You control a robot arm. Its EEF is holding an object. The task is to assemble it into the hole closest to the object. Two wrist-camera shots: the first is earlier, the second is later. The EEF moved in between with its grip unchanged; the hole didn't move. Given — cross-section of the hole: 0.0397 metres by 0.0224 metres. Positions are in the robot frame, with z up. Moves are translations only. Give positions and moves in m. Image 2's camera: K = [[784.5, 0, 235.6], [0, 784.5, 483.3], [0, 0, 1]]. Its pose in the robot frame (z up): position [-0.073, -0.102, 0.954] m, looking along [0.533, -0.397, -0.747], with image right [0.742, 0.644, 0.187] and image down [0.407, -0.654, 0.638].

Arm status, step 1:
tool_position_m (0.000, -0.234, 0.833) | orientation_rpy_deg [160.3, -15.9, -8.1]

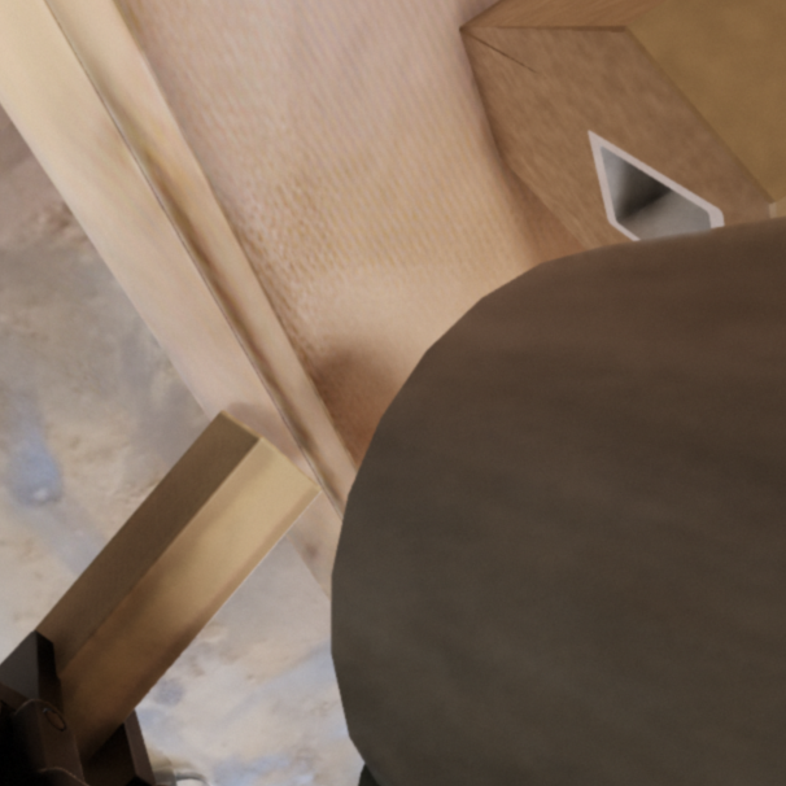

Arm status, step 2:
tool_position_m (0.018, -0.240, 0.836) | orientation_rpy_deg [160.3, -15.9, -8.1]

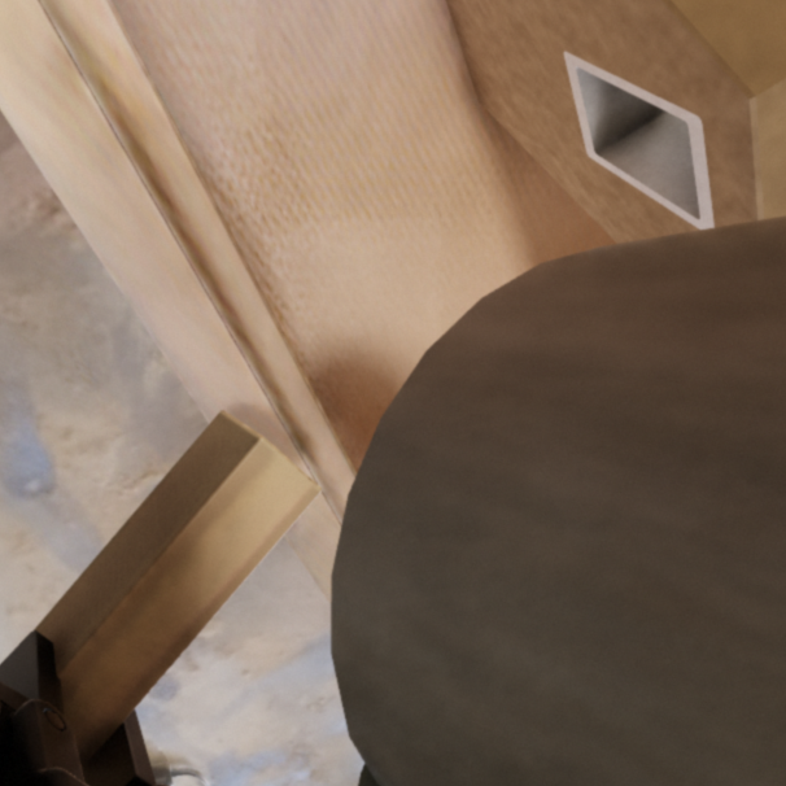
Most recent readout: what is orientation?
[160.3, -15.9, -8.1]

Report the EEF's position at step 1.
(0.000, -0.234, 0.833)

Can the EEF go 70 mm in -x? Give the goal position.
(-0.052, -0.240, 0.836)
